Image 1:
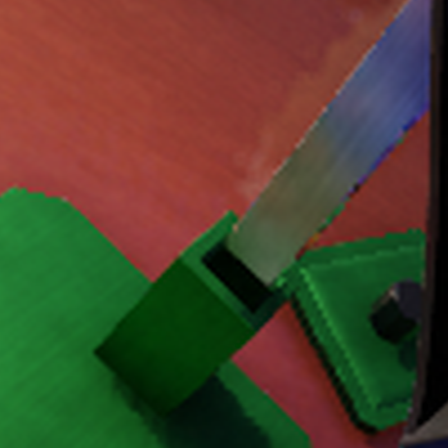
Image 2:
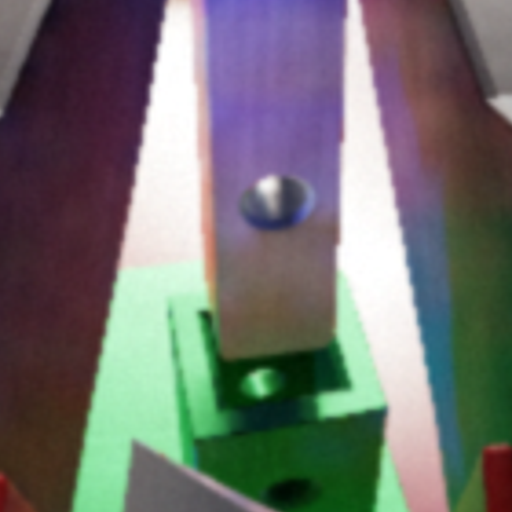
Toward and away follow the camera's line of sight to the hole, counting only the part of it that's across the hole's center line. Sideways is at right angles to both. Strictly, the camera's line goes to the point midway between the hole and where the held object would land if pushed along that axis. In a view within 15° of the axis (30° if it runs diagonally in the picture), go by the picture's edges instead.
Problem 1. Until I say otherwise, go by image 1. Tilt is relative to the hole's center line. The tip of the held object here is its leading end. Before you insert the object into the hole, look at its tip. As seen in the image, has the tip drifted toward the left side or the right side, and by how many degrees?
The right side, 4 degrees

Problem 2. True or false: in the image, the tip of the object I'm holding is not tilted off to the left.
True
